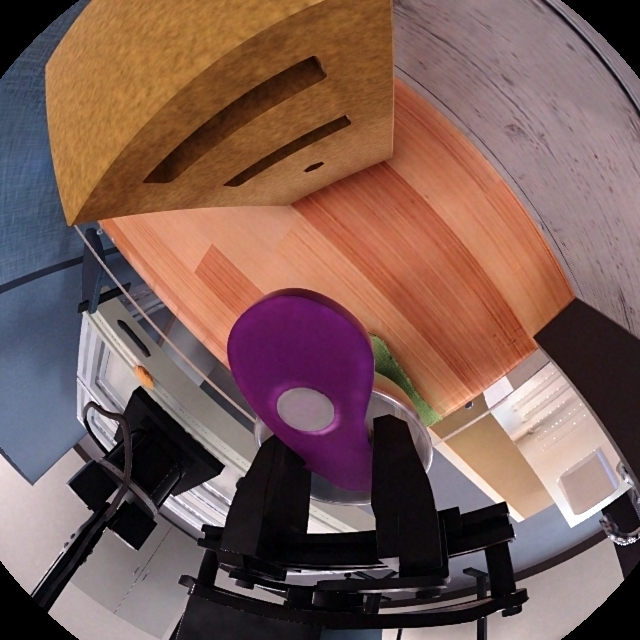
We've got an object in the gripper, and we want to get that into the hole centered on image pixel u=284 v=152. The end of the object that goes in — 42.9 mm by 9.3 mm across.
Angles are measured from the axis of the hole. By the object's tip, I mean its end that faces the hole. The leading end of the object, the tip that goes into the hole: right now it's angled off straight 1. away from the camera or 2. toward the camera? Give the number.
2
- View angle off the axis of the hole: 70.0°

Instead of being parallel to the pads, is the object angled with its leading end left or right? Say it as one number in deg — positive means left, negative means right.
+0.9
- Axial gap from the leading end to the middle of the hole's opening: 37 mm
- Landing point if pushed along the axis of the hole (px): [208, 175]

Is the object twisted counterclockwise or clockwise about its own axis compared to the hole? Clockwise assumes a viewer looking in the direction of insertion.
Clockwise

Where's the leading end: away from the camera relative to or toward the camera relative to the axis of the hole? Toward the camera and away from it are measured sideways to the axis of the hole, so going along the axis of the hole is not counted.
Toward

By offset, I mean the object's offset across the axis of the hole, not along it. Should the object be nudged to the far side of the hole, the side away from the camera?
Yes
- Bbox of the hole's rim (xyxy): [221, 113, 352, 187]
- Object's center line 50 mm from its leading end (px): [335, 429]
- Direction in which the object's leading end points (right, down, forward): [-0.40, -0.87, -0.30]
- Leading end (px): [265, 296]

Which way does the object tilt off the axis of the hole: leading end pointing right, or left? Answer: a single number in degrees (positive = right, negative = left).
+0.8

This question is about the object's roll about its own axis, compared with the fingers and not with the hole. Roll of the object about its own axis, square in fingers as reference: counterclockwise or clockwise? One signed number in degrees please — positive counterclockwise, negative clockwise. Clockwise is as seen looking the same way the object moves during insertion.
-2.5
